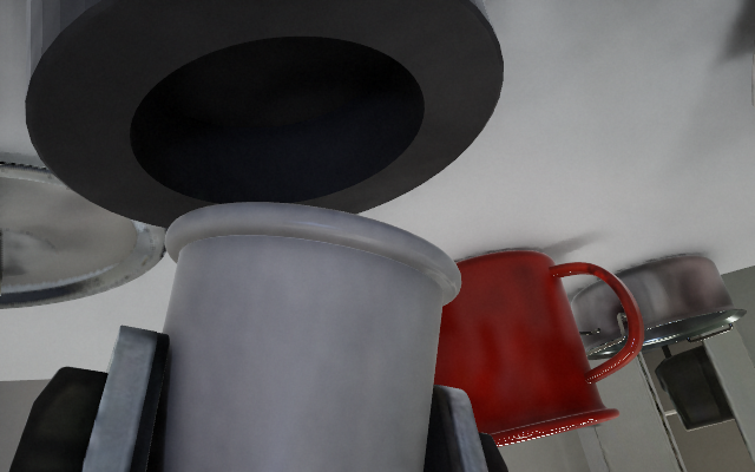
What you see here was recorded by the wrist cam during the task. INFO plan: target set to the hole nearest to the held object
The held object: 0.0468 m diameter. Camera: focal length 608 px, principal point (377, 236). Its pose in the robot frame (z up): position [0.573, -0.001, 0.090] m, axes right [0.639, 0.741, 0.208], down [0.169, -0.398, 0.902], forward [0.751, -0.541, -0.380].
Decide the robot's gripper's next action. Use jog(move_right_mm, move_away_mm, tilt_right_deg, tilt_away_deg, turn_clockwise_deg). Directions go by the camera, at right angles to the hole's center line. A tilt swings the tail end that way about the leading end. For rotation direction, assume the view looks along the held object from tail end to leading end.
jog(-1.9, -1.1, 19, -4, 0)
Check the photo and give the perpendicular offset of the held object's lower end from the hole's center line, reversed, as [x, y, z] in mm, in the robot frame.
[-2.1, -0.7, 0.0]
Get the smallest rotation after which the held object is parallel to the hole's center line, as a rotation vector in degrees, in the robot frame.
[-16, 10, 0]
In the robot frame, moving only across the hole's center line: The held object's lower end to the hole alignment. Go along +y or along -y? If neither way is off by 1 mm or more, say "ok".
ok
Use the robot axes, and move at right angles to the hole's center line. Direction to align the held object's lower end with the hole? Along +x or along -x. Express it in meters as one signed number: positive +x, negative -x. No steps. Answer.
-0.002
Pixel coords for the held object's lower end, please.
(317, 255)
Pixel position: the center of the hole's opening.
(284, 138)
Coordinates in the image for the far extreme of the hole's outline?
(297, 202)
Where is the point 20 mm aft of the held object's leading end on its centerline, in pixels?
(296, 380)
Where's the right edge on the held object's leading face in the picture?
(459, 274)
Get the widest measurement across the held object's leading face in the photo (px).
293
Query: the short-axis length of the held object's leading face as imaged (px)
89
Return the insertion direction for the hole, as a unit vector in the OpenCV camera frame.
[-0.21, -0.90, 0.38]
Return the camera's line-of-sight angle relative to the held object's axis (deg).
72.7
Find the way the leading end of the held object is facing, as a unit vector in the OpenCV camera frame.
[0.12, -0.93, 0.34]
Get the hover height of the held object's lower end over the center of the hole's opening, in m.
0.022
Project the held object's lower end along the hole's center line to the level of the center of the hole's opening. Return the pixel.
(295, 139)
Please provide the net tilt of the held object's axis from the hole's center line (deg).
19.3
